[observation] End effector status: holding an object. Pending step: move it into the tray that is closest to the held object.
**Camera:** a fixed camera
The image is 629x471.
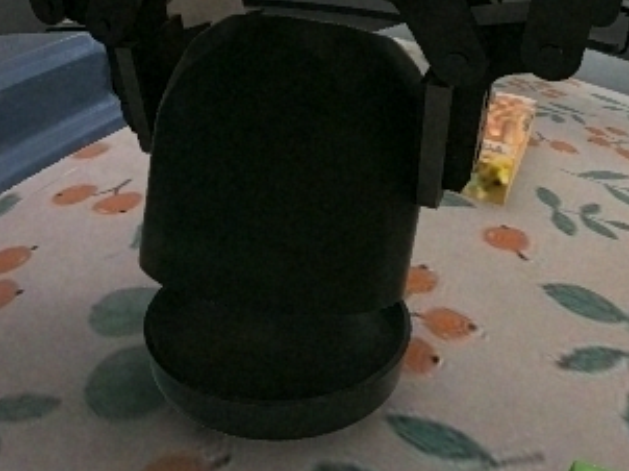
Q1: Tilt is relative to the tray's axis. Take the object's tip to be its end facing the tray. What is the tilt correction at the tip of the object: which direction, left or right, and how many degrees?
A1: Right, 6°
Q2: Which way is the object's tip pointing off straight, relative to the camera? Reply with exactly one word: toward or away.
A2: toward
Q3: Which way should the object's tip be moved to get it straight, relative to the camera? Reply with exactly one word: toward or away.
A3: away
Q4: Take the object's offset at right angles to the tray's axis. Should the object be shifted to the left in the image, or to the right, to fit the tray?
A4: It should be shifted to the right.
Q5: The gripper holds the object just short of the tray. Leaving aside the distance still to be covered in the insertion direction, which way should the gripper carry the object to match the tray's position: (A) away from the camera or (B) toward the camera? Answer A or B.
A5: A
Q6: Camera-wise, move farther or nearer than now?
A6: Farther
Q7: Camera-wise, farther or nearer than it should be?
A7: Nearer
